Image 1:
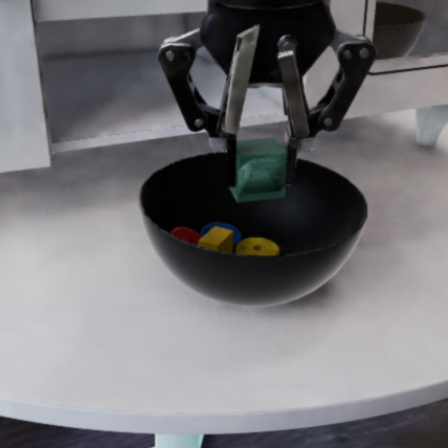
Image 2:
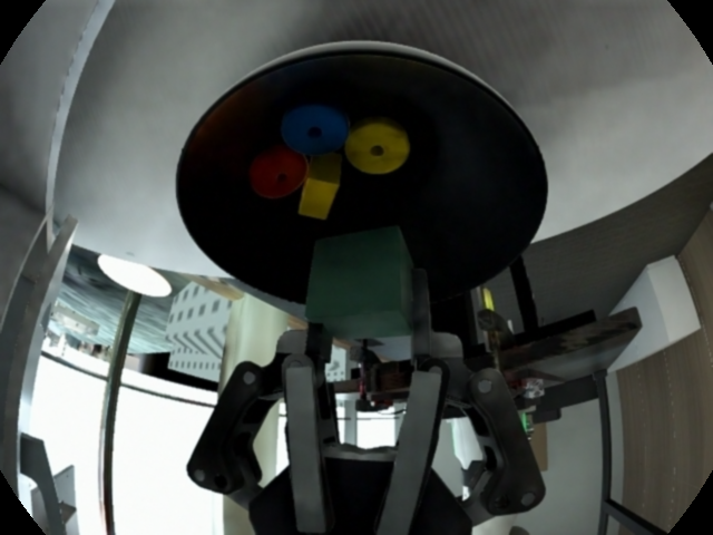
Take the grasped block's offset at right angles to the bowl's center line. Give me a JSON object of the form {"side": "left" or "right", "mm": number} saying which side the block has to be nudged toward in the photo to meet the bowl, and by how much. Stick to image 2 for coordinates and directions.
{"side": "left", "mm": 2.9}
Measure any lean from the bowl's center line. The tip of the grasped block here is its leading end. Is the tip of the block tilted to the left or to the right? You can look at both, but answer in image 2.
The tip is tilted to the right.
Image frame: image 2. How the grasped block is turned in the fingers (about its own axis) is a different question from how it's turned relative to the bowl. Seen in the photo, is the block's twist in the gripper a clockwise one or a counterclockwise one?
It's a counterclockwise twist.
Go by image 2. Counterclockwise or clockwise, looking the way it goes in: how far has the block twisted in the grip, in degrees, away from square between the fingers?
counterclockwise, 14.5 degrees
